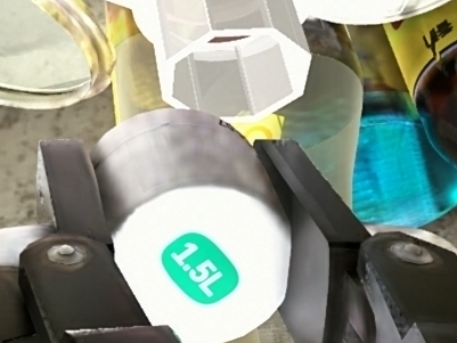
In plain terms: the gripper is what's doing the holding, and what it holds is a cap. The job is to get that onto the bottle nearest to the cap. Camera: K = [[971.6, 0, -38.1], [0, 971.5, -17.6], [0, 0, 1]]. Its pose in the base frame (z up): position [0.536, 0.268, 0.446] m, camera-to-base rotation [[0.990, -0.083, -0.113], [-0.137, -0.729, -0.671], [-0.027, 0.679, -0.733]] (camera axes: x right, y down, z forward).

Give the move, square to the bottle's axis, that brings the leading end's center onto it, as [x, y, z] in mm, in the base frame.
[12.6, 11.8, 0.0]
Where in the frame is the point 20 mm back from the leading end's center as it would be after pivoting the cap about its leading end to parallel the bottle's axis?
[187, 297]
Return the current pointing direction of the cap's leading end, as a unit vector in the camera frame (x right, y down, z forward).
[0.00, -0.32, 0.95]
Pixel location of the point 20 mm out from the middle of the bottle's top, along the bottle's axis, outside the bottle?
[258, 174]
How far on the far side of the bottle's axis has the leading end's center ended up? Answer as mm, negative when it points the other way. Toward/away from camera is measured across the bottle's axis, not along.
9.9
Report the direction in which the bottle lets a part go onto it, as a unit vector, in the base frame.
[0.00, 0.00, -1.00]
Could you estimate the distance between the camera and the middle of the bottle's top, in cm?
17.3 cm
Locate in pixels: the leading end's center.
[170, 189]
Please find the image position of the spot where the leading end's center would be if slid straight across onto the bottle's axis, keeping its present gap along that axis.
[250, 142]
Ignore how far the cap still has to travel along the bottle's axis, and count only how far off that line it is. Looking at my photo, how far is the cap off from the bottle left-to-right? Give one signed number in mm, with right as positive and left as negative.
-14.1 mm
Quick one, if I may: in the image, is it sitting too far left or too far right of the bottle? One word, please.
left
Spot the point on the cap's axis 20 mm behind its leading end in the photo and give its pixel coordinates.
[196, 259]
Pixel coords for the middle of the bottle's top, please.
[235, 78]
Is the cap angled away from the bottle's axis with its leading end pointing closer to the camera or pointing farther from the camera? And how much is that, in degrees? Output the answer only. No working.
Farther, 23°
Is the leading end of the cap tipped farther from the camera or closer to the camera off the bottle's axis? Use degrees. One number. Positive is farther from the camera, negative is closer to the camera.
23
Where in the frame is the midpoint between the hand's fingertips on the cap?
[163, 194]
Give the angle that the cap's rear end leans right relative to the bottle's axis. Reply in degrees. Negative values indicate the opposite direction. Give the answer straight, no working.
8
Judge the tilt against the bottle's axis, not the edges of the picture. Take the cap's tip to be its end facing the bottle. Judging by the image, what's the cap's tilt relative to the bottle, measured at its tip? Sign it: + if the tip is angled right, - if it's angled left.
-8°
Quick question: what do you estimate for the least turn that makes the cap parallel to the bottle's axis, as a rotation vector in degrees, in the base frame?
[24, -4, 0]
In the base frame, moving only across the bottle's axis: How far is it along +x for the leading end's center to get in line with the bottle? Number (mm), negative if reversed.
12.6
